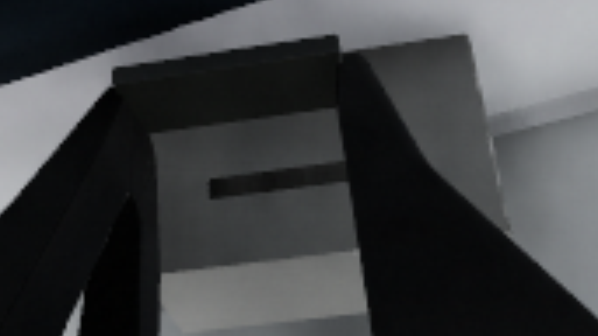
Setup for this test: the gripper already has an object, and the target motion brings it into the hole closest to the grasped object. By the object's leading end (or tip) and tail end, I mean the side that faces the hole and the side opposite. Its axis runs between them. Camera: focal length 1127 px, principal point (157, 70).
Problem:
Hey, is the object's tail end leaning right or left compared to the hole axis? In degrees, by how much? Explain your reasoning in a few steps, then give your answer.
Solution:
Leading end at (243, 112)
10 mm back along its center line: (230, 78)
If it were straight, that would be at (232, 78)
The difference has a component of 1.7 px left
At about 8.01 px/mm, that's 1.7 / 8.01 = 0.2 mm
Its tail end leans asin(0.2 / 10) = 1° that way, so its leading end points right
Answer: left, 1°
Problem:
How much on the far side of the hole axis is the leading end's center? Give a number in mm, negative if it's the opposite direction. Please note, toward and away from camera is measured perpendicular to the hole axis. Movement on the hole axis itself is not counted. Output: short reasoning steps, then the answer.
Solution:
Leading end at (243, 112), hole at (298, 177)
Gap along the axis ≈ 31.7 mm
Pushed straight in, it lands at (273, 198)
Its miss has a component of 13.1 px toward the camera
Scale that way ≈ 5.94 px/mm
Offset = 13.1 / 5.94 = 2.2 mm
Answer: -2.2
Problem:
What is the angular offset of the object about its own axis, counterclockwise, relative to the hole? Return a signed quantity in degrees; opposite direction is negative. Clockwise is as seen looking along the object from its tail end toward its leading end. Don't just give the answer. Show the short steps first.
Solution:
Across its leading end, its midline runs from (141, 127) to (349, 97)
Matched to the hole, that would run from (141, 128) to (349, 96)
So it's rolled about 1° clockwise
Answer: -1
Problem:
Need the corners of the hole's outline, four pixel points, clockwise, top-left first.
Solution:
(207, 179), (389, 154), (393, 175), (209, 199)
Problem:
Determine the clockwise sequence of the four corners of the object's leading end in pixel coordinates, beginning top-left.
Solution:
(141, 118), (348, 88), (351, 106), (141, 135)
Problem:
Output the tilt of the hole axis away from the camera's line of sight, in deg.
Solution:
23°
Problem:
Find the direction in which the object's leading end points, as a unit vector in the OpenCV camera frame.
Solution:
[0.23, 0.46, 0.86]
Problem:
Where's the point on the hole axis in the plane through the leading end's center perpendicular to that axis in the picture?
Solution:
(274, 87)
